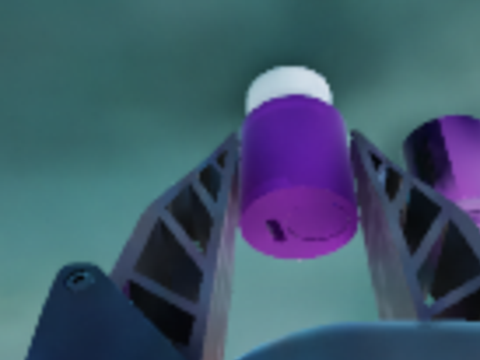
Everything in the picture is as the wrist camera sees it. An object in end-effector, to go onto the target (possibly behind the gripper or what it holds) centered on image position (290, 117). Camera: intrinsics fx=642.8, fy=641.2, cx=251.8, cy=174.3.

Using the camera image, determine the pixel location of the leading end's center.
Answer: x=292, y=133
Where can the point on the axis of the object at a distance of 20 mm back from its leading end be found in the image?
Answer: x=297, y=192
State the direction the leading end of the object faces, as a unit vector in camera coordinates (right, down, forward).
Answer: [-0.01, -0.74, 0.67]
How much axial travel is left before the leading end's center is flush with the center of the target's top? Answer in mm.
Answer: 8.4 mm
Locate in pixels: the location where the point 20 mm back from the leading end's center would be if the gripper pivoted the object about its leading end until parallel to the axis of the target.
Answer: x=297, y=194
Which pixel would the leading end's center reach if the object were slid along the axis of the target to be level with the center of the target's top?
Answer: x=291, y=110
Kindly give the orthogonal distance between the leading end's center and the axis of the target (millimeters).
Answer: 2.5
